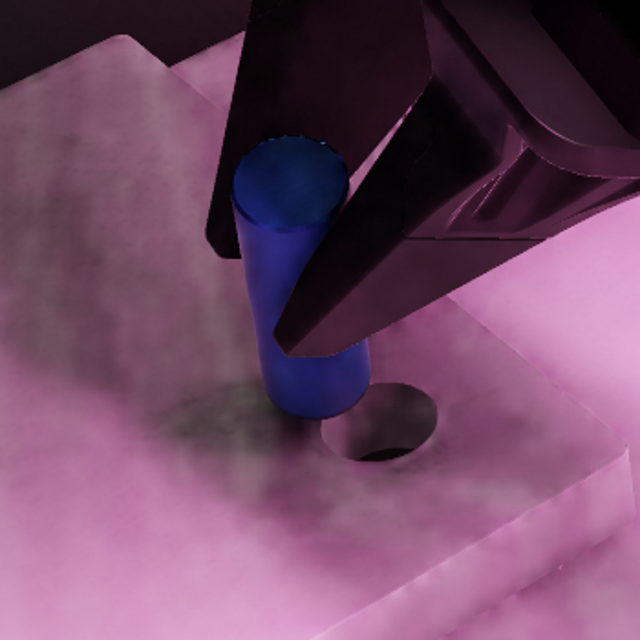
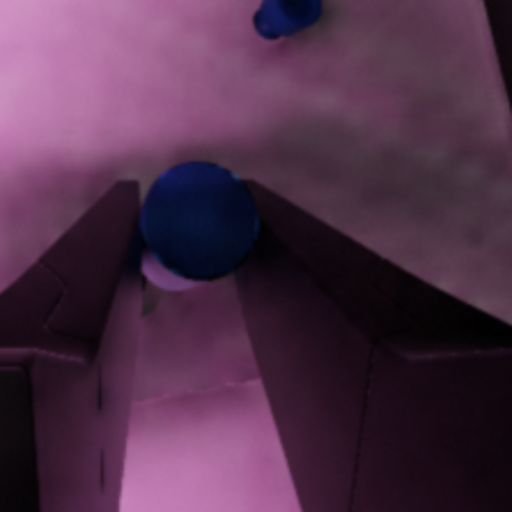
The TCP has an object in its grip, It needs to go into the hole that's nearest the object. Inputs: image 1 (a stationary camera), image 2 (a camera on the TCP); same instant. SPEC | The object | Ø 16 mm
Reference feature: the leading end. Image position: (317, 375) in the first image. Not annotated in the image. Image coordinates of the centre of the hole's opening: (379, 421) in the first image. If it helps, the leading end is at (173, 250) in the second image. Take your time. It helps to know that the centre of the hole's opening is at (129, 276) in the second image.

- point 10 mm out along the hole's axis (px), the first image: (369, 370)
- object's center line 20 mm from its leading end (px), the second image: (182, 240)
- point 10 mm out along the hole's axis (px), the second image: (144, 277)
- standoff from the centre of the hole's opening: 6.4 mm
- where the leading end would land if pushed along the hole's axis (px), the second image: (163, 250)
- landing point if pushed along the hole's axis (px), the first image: (323, 407)
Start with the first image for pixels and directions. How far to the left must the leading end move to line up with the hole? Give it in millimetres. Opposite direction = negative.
-7.7
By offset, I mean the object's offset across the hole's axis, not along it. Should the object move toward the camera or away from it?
toward
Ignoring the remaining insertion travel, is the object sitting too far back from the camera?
Yes.
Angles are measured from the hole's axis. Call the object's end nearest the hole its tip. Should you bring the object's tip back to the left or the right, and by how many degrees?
The right, 2.1°
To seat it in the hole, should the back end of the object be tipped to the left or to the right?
left
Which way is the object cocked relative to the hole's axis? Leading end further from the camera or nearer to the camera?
further
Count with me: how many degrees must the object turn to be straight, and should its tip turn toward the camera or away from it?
17.6 degrees, toward the camera.
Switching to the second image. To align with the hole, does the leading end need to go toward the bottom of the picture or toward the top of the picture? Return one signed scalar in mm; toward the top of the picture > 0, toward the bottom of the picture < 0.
-5.4
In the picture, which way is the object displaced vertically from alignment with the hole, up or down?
Up
